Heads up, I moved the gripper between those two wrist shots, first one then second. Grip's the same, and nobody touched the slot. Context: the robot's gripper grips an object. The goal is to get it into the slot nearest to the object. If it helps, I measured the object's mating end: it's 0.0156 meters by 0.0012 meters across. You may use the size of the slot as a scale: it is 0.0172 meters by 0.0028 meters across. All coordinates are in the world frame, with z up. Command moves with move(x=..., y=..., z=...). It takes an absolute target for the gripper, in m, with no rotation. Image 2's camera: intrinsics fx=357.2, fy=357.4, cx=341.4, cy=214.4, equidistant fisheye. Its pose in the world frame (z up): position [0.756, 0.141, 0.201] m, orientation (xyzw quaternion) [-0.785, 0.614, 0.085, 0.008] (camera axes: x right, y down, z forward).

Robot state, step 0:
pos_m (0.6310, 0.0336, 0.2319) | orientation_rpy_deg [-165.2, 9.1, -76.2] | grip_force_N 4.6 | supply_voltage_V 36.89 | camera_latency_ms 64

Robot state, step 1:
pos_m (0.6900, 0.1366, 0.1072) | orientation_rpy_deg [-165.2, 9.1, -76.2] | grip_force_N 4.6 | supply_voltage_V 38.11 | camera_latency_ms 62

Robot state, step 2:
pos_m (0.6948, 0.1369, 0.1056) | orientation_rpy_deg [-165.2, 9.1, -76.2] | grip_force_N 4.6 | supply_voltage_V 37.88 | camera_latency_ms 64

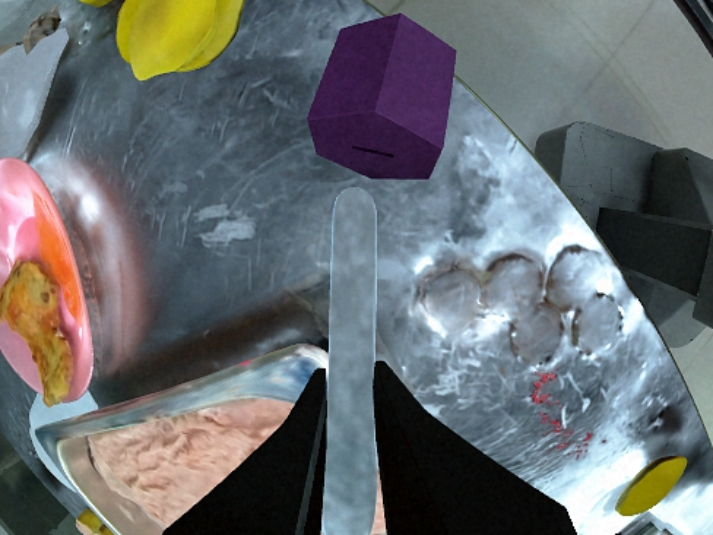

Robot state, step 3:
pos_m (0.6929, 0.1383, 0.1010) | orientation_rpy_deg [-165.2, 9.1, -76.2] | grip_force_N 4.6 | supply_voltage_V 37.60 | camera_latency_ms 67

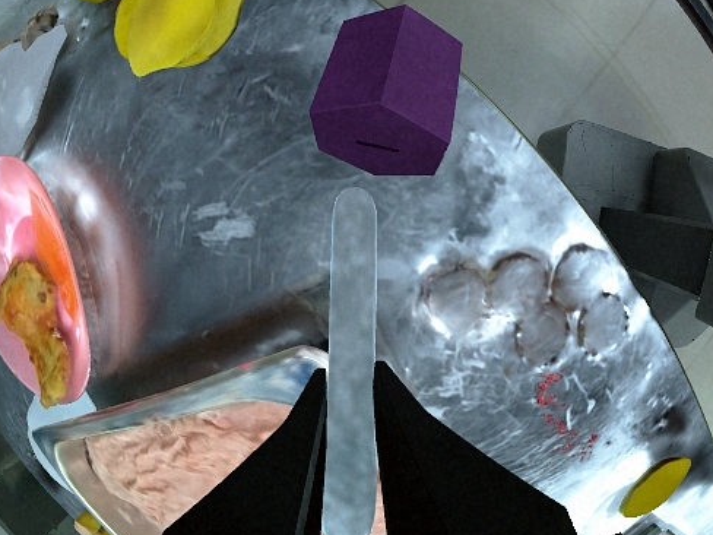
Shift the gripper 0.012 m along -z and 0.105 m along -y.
move(x=0.6929, y=0.0333, z=0.0890)
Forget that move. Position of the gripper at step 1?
(0.6900, 0.1366, 0.1072)
